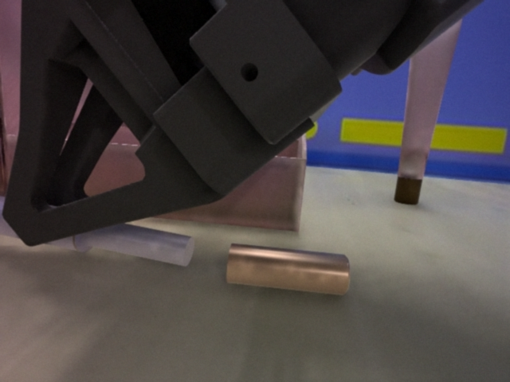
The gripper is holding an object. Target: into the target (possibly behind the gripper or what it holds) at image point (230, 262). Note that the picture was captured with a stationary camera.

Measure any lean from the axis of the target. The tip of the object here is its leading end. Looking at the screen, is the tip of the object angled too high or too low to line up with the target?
Too low
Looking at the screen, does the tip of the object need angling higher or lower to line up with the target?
Higher
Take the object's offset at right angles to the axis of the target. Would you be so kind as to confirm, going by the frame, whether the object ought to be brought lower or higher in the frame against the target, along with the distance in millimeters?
Lower, 2.3 mm
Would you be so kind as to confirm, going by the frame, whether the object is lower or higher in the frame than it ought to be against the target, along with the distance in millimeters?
Higher, 2.3 mm
